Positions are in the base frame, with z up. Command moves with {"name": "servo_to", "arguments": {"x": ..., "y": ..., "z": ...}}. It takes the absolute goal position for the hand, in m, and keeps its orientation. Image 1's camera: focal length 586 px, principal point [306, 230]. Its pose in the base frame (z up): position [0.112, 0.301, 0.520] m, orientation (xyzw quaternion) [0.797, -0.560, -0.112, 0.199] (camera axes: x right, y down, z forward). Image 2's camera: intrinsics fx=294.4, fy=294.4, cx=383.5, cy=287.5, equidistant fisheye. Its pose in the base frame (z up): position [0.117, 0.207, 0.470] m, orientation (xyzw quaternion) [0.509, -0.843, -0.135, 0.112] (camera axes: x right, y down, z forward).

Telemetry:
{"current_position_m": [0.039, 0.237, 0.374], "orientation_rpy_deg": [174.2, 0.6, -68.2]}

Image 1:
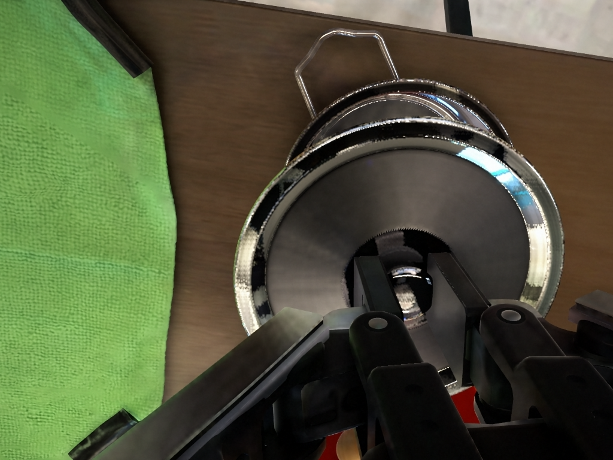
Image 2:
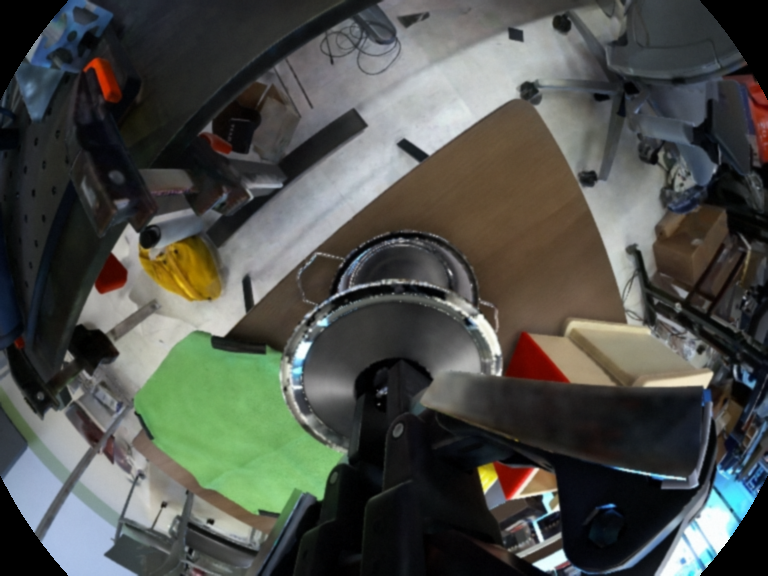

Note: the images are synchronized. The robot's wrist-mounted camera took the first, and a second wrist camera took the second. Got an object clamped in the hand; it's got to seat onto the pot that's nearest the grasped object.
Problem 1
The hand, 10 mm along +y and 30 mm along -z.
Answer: {"name": "servo_to", "arguments": {"x": 0.039, "y": 0.247, "z": 0.344}}
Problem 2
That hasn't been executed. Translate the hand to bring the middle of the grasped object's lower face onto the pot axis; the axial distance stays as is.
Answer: {"name": "servo_to", "arguments": {"x": 0.038, "y": 0.222, "z": 0.374}}
